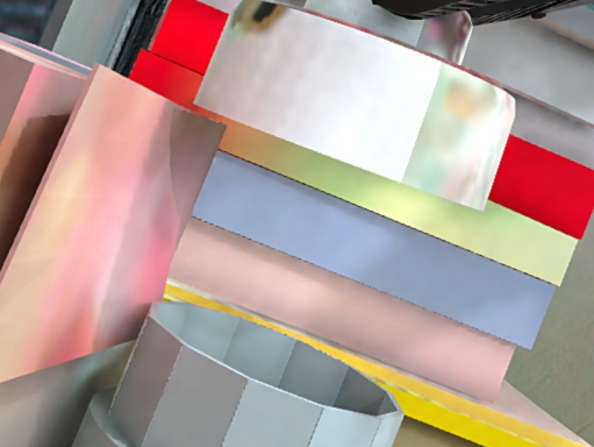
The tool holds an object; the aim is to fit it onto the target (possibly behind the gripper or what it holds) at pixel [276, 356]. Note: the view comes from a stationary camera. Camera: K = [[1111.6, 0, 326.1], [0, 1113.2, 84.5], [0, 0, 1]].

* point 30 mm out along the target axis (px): x=332, y=216
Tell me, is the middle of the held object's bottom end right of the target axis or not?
no
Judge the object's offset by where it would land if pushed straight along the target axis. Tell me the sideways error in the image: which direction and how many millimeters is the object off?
Left, 3.6 mm
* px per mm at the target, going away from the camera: 1.0
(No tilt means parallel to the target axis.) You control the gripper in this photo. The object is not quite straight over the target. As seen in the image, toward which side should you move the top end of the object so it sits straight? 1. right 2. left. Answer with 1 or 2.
1
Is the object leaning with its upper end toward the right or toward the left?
Its upper end is leaning toward the left.
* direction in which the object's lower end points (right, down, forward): [-0.35, 0.94, -0.04]
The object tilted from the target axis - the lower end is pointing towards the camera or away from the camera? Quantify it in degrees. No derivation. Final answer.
0°
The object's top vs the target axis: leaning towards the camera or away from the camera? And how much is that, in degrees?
0°
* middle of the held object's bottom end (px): x=337, y=156
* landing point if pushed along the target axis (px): x=259, y=350
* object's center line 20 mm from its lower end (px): x=372, y=63
